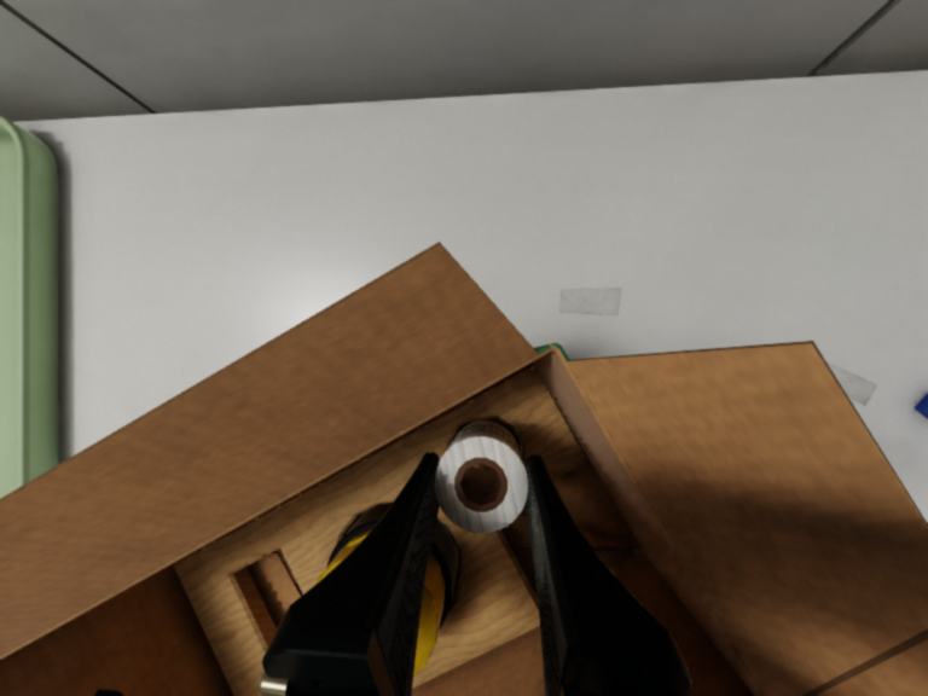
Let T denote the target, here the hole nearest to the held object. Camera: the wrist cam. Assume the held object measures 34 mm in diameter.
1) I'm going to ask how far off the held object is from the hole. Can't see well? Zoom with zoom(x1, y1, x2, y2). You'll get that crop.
zoom(420, 400, 550, 530)
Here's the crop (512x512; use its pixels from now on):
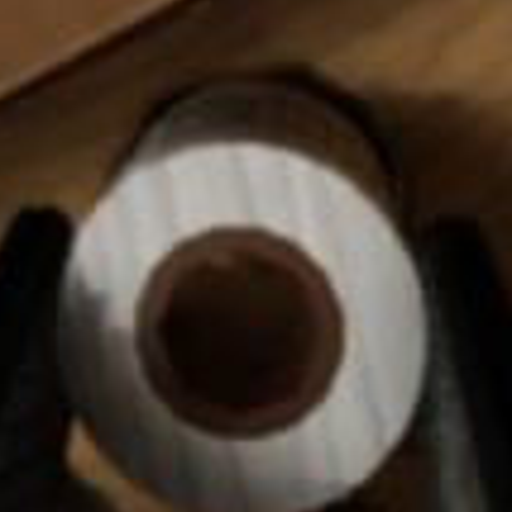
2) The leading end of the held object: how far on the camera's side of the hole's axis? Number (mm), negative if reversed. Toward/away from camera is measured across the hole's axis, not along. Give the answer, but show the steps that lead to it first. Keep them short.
Leading end at (254, 219), hole at (258, 214)
Gap along the axis ≈ 3.8 mm
Pushed straight in, it lands at (255, 211)
Its miss has a component of 2.4 px towards the camera
Scale that way ≈ 7.83 px/mm
Offset = 2.4 / 7.83 = 0.3 mm
Final answer: 0.3
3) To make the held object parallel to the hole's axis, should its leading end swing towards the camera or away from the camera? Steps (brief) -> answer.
If it were straight, the held object would be seen about 16° from end-on
It's seen about 12° from end-on
Its back end leans 16 - 12 = 4° towards the camera, so its leading end points away from the camera
Final answer: Towards
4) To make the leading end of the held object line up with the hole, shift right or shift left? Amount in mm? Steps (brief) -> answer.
Leading end at (254, 219), hole at (258, 214)
Gap along the axis ≈ 3.8 mm
Pushed straight in, it lands at (255, 211)
Its miss has a component of 3.2 px left
Scale that way ≈ 7.9 px/mm
Offset = 3.2 / 7.9 = 0.4 mm
Final answer: Right, 0.4 mm
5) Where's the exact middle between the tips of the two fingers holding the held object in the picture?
(243, 268)
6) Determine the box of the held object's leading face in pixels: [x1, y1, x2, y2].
[119, 83, 391, 359]
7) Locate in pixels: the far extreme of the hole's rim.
(242, 367)
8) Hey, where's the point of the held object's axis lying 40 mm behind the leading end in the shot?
(241, 312)
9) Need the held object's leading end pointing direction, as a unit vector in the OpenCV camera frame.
[0.09, 0.09, 0.99]
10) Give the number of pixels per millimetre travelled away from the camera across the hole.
7.8
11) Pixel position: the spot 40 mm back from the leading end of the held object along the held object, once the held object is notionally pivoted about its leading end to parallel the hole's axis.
(241, 339)
